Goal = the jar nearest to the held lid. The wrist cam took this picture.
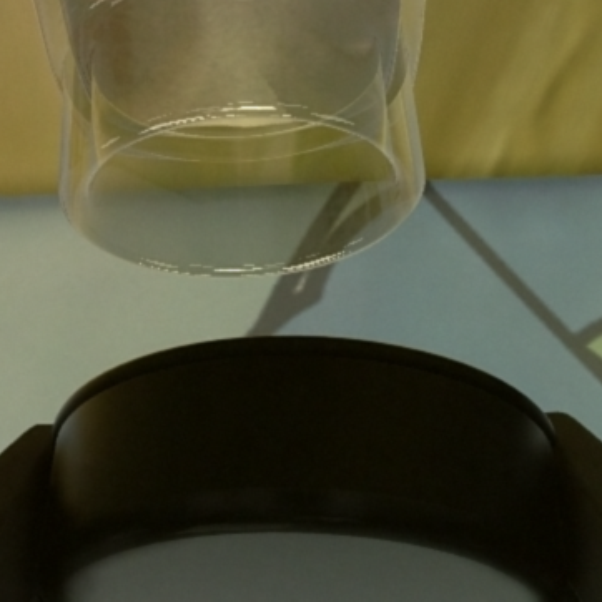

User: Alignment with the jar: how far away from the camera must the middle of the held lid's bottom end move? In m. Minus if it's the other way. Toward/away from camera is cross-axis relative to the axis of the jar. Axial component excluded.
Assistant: 0.0042

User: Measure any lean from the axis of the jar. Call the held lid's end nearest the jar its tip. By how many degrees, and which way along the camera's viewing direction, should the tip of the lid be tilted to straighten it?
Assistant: 6.5° toward the camera

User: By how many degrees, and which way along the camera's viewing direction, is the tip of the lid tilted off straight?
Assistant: 6.5° away from the camera

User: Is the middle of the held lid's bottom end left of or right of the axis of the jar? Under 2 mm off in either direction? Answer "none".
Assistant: right

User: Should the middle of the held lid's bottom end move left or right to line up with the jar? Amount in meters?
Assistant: left, 0.0039 m

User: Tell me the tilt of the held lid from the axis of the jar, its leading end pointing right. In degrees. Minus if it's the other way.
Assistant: 6.1

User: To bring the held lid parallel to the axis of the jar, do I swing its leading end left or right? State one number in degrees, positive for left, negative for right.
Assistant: 6.1

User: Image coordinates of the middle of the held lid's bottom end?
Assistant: (304, 453)

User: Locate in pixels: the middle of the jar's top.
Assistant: (245, 206)

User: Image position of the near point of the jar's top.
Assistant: (236, 108)

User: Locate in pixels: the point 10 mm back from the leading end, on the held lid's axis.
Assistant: (301, 571)

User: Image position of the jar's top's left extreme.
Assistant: (61, 220)

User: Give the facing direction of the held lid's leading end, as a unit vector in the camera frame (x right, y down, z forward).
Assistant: [0.03, -0.76, 0.65]

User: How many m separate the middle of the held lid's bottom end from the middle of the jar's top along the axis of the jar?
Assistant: 0.0268 m

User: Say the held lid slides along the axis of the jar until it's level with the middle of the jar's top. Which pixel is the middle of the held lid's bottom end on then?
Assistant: (282, 184)
